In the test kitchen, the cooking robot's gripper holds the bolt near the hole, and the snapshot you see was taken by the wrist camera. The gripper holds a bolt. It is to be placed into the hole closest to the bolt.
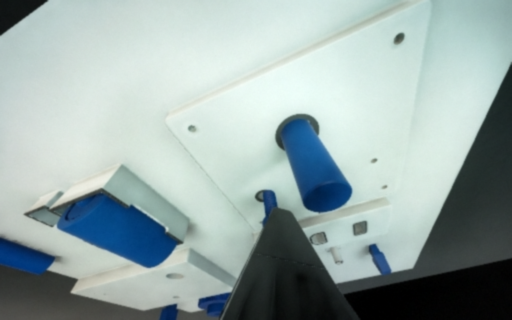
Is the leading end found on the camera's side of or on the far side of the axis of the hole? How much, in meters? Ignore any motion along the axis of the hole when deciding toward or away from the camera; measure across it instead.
0.002 m to the camera's side
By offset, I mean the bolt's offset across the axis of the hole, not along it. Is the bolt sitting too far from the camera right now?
No
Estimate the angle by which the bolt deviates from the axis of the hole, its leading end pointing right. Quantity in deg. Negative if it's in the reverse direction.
0
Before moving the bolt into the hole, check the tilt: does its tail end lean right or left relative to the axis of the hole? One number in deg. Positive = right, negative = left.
0
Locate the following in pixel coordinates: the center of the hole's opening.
[264, 196]
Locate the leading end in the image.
[268, 194]
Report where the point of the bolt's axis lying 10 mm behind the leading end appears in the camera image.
[270, 206]
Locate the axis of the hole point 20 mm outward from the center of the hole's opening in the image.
[268, 223]
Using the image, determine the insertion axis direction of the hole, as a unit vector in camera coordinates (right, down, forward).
[-0.07, -0.63, 0.78]
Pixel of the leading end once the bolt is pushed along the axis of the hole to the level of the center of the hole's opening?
[268, 193]
